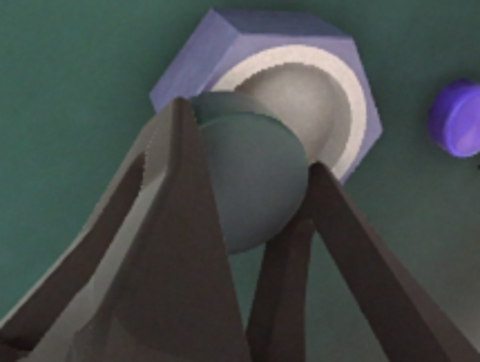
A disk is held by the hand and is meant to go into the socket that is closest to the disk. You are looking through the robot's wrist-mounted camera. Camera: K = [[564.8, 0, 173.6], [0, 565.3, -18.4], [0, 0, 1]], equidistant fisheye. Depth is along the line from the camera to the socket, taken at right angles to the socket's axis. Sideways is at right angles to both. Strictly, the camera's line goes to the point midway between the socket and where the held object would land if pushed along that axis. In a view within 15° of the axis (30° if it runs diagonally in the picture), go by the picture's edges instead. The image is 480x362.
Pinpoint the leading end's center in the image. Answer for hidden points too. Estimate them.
[214, 161]

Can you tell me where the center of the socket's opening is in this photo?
[283, 135]

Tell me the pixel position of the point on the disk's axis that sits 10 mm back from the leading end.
[225, 180]

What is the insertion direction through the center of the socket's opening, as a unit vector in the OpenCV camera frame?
[-0.19, -0.18, 0.97]

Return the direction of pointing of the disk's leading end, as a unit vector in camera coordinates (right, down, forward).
[-0.20, -0.16, 0.97]

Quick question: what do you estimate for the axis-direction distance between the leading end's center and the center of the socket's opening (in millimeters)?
1

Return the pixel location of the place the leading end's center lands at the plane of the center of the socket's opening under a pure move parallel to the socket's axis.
[213, 159]

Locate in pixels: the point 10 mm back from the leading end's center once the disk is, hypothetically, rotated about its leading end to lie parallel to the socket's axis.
[225, 180]
